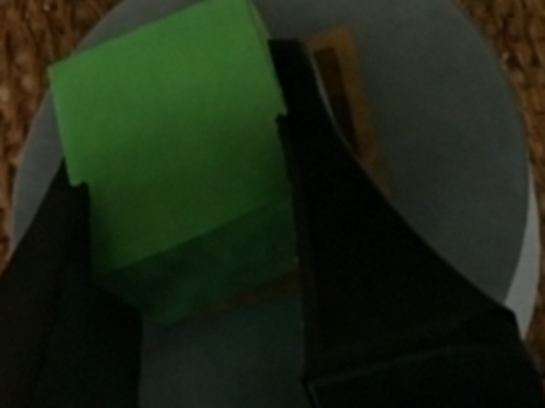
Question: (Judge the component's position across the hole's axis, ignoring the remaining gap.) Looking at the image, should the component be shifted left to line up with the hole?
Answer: No
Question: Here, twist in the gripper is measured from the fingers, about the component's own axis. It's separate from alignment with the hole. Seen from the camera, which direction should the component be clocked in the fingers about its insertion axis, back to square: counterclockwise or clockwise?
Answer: clockwise
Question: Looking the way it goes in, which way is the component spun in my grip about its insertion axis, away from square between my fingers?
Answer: Counterclockwise
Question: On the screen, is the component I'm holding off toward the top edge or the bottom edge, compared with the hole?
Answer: bottom
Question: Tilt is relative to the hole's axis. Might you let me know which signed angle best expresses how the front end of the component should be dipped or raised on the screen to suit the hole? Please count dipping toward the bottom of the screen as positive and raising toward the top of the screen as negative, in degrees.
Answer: +1.8°
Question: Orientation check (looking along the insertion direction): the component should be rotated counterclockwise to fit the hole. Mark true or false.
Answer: False
